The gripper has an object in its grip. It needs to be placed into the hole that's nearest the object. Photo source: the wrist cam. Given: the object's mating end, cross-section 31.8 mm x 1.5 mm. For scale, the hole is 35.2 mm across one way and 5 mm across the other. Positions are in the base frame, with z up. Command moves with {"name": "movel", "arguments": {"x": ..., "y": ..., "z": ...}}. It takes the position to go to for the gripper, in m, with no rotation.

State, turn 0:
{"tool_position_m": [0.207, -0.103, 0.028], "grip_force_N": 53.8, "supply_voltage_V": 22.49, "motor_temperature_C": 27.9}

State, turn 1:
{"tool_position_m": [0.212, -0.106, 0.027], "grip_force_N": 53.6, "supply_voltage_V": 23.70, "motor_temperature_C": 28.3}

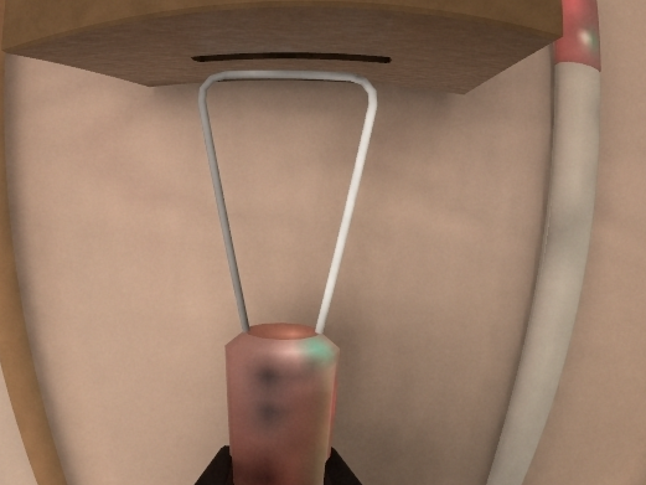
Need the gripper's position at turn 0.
[0.207, -0.103, 0.028]

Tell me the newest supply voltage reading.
23.70 V
